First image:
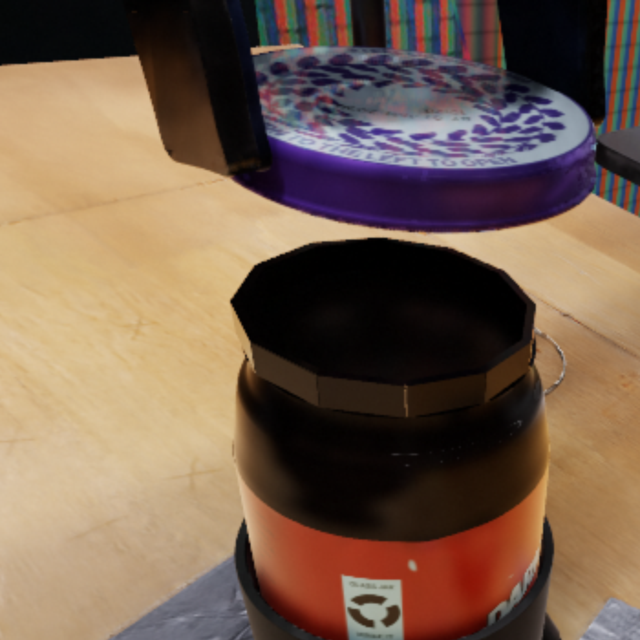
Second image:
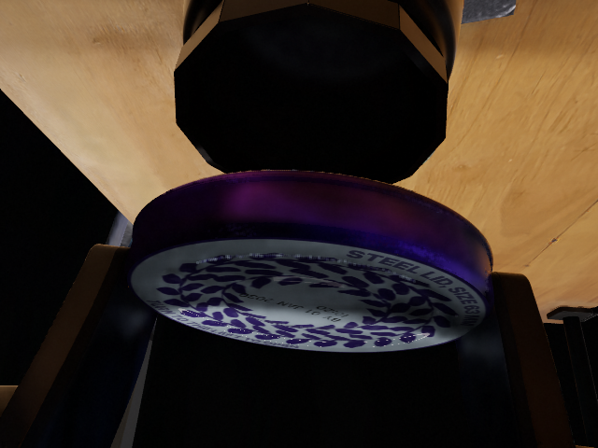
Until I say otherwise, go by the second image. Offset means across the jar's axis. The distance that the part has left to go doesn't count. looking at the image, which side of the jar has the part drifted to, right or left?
right

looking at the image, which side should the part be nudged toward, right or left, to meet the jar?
left

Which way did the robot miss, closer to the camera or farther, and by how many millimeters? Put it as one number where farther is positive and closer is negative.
+4.5 mm

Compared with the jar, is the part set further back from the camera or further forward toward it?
Further back
